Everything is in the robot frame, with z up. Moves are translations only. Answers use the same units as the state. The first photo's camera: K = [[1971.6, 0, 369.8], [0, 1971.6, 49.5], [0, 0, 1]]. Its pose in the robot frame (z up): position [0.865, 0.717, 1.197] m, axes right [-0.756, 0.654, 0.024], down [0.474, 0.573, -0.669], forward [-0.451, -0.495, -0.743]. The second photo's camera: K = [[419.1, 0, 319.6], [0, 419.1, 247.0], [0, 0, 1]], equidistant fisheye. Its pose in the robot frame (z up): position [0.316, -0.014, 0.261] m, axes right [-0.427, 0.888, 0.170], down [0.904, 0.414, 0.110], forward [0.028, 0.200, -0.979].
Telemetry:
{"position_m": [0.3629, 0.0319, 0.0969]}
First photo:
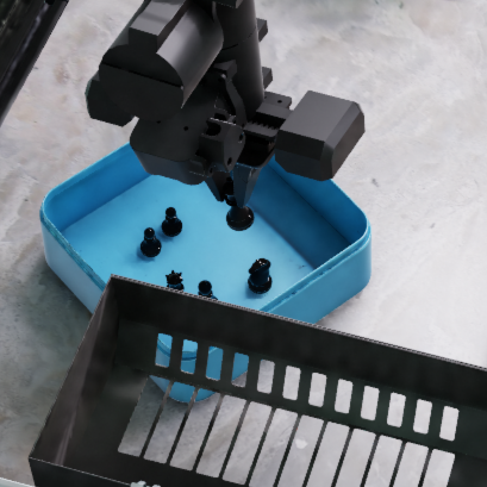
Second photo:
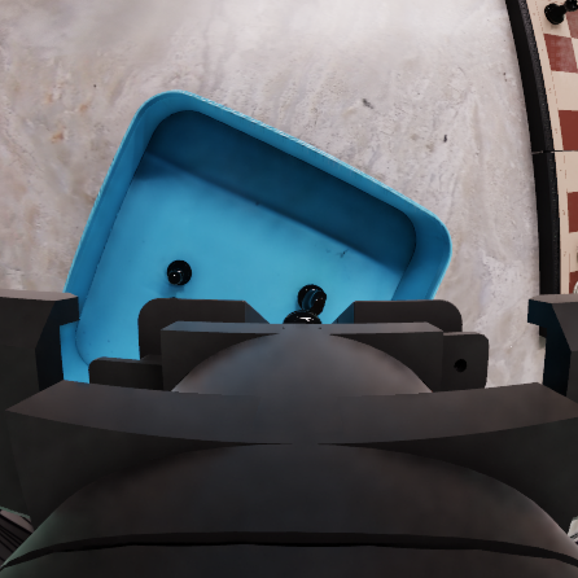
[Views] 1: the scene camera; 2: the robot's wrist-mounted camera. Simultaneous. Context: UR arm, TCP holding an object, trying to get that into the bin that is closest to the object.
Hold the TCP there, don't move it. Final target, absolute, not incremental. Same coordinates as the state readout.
[0.3629, 0.0319, 0.0969]
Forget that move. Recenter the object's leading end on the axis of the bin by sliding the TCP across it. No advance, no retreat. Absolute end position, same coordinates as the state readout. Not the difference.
[0.3741, 0.0040, 0.0969]
